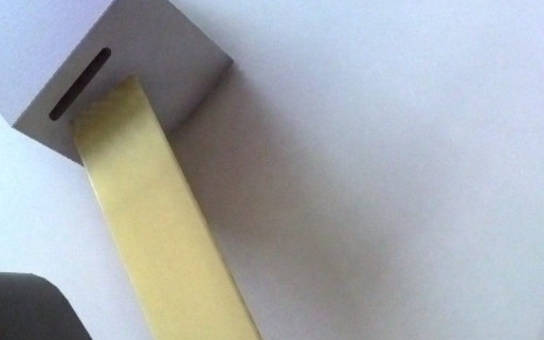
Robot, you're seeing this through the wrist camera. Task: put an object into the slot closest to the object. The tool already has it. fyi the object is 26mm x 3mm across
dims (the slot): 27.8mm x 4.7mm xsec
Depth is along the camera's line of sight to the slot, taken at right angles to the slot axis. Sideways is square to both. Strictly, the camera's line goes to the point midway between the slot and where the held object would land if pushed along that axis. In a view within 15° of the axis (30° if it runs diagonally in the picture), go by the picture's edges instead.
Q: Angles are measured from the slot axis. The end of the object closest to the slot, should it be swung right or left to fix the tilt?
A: It should be swung left.
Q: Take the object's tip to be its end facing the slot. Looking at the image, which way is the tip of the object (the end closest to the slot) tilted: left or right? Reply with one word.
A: right
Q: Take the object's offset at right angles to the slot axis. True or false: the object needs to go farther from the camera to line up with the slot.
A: False
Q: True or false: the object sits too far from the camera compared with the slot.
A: True
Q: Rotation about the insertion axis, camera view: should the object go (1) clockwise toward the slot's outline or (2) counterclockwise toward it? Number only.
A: 2
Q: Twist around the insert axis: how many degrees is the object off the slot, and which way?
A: 5°, clockwise
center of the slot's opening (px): (79, 84)
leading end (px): (101, 100)
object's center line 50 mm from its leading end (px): (155, 222)
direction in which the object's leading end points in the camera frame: [-0.36, -0.79, 0.50]
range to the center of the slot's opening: 28.5 cm
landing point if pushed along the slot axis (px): (93, 91)
